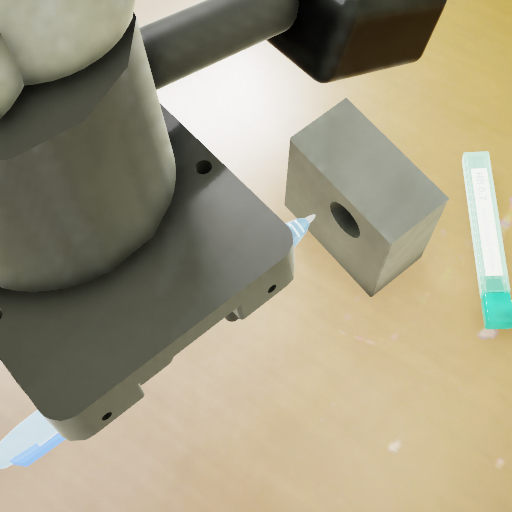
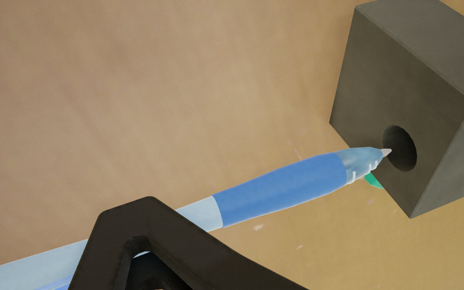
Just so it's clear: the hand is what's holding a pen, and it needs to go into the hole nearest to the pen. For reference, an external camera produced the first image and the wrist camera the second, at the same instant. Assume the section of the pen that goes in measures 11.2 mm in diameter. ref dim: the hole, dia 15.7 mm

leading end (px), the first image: [314, 215]
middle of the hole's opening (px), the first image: [344, 219]
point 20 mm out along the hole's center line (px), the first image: [302, 252]
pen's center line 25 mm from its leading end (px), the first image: [260, 256]
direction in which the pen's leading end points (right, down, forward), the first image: [0.77, -0.59, 0.25]
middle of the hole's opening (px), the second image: [398, 148]
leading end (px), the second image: [390, 150]
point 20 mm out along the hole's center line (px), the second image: [346, 167]
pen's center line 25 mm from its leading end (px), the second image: [318, 175]
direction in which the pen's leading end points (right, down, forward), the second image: [0.92, -0.29, 0.25]
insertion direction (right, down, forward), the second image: [0.92, -0.29, 0.26]
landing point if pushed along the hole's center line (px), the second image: [413, 141]
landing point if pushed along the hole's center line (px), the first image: [332, 201]
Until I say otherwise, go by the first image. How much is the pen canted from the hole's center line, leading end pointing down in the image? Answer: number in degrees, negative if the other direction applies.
-1
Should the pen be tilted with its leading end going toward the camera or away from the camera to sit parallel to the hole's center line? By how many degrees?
0°
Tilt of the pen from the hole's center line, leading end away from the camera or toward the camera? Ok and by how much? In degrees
0°
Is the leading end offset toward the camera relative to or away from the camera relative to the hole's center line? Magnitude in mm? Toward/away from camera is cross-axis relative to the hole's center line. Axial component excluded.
1.7 mm toward
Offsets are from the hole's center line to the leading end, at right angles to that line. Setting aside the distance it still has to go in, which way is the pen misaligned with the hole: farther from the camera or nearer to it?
Nearer
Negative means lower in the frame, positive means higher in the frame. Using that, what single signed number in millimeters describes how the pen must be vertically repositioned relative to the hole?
-7.8 mm
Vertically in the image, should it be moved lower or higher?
Lower
